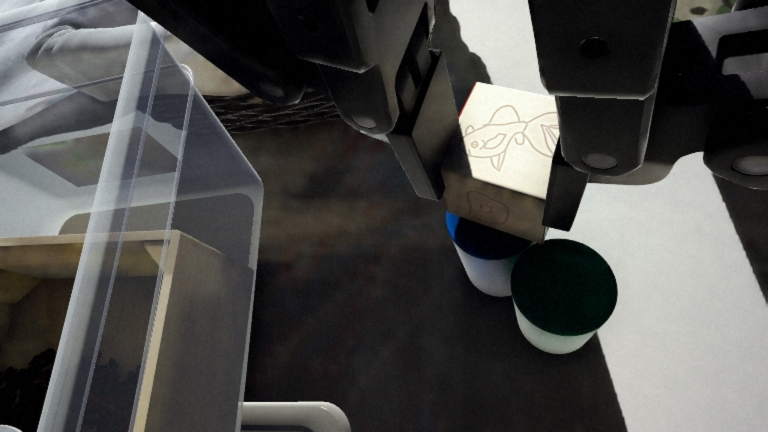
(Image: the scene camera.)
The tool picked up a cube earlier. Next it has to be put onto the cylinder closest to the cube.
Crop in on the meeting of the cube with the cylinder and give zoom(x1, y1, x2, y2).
zoom(350, 70, 620, 340)
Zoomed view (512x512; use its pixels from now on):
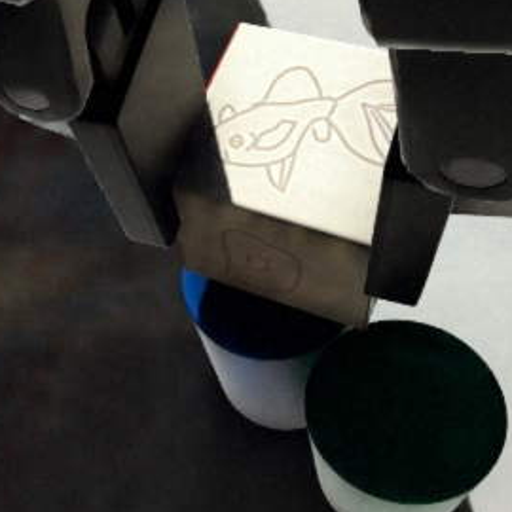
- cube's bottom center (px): (304, 224)
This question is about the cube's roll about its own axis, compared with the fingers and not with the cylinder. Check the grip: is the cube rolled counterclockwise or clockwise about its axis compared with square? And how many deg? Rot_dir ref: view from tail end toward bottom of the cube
5 degrees clockwise
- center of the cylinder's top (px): (269, 274)
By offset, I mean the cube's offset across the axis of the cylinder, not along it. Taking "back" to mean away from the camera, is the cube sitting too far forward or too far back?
too far back
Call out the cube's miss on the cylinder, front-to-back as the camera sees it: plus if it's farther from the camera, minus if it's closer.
+7.3 mm
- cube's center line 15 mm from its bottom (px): (303, 179)
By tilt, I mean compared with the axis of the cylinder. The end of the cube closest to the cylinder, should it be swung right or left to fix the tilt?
It should be swung right.
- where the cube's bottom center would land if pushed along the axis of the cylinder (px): (304, 230)
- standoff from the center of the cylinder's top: 2.4 mm
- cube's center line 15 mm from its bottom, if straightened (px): (301, 184)
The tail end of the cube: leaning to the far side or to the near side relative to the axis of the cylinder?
far side
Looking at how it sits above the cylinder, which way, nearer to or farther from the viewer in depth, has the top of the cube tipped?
Away from the viewer
